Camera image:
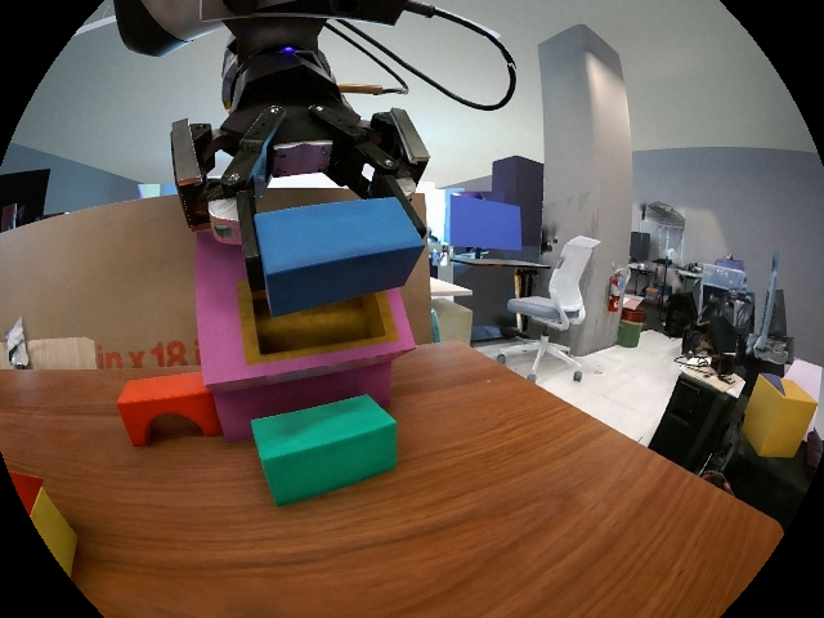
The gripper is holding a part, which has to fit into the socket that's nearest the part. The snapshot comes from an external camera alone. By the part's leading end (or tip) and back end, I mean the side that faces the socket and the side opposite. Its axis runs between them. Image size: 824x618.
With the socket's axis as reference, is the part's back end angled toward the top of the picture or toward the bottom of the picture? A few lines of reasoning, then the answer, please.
Leading end at x=331, y=273
20 mm back along its center line: x=337, y=243
If it were straight, that would be at x=346, y=250
The difference has a component of 5.0 px toward the top of the picture
At about 2.14 px/mm, that's 5.0 / 2.14 = 2.3 mm
Its back end leans asin(2.3 / 20) = 7° that way, so its leading end points toward the bottom of the picture
Answer: Up

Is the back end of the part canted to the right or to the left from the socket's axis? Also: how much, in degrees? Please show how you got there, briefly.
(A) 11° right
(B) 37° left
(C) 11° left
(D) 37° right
Leading end at x=331, y=273
20 mm back along its center line: x=337, y=243
If it were straight, that would be at x=346, y=250
The difference has a component of 10.0 px to the left
At about 2.55 px/mm, that's 10.0 / 2.55 = 3.9 mm
Its back end leans asin(3.9 / 20) = 11° that way, so its leading end points to the right
Answer: C

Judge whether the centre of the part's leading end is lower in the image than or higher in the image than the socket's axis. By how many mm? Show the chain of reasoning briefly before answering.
Leading end at x=331, y=273, socket at x=320, y=312
Gap along the axis ≈ 21.0 mm
Pushed straight in, it lands at x=320, y=293
Its miss has a component of 18.4 px toward the top of the picture
Scale that way ≈ 1.88 px/mm
Offset = 18.4 / 1.88 = 9.8 mm
Answer: Higher, 9.8 mm

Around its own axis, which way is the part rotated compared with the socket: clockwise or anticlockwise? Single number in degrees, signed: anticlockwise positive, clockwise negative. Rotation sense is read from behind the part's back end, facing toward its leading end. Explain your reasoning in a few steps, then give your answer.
Across its leading end, its midline runs from x=264, y=289 to x=392, y=261
Matched to the socket, that would run from x=263, y=283 to x=394, y=266
So it's rolled about 5° anticlockwise
Answer: 5

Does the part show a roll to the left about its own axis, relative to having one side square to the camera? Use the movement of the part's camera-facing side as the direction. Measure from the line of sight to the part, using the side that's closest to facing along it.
No
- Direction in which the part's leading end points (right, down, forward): [-0.32, 0.49, 0.81]
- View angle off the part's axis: 37°
